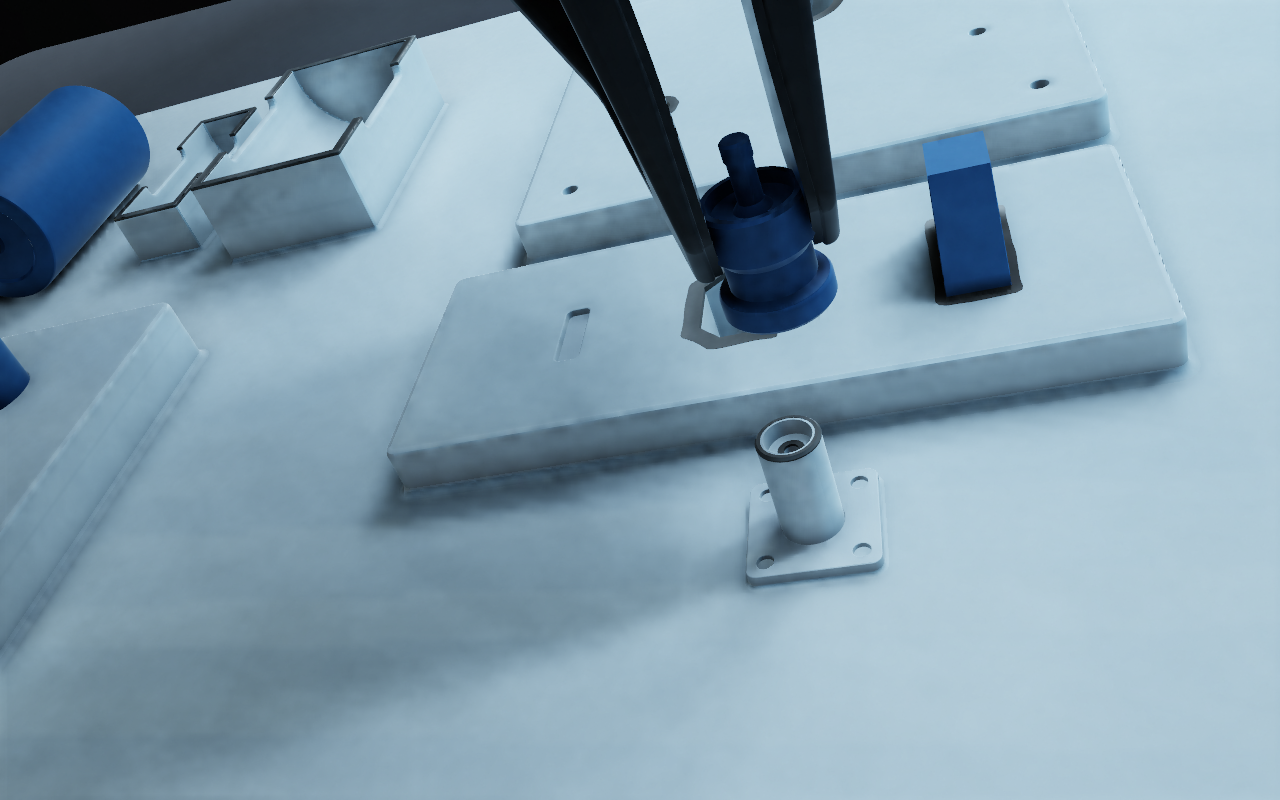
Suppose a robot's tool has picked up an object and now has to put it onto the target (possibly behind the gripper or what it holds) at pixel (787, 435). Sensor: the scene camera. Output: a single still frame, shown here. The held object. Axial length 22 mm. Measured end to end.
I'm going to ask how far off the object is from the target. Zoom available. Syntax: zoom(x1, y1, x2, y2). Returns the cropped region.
zoom(570, 140, 1040, 610)
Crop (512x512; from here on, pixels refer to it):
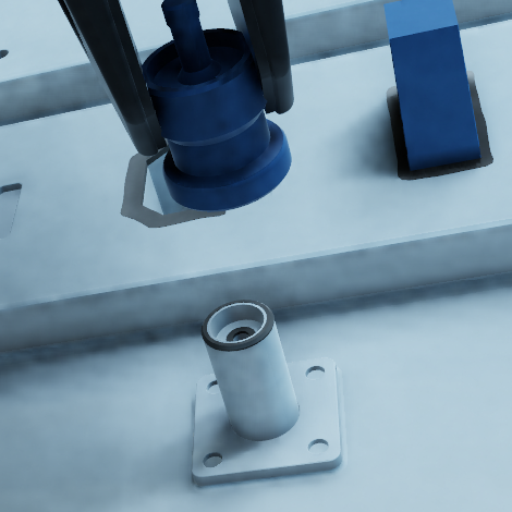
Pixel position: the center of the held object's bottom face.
(230, 175)
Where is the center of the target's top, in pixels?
(236, 322)
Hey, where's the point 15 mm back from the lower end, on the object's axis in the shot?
(194, 56)
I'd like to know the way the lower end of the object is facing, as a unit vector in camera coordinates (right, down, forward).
[0.31, 0.75, 0.58]
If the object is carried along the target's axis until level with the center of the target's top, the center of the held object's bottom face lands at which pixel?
(262, 289)
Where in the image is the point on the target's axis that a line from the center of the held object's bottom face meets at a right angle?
(201, 207)
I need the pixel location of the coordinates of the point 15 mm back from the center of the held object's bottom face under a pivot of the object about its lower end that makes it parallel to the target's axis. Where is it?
(196, 55)
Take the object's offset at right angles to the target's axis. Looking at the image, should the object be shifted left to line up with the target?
Yes
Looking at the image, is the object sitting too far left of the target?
No
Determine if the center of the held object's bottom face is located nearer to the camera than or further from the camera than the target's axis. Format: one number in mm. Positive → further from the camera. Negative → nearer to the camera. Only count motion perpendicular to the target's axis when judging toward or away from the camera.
4
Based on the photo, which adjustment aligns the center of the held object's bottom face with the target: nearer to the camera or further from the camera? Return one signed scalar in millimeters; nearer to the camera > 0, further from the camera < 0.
4
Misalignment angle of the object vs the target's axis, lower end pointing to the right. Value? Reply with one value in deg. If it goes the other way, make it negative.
1
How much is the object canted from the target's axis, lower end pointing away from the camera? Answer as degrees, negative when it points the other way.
0
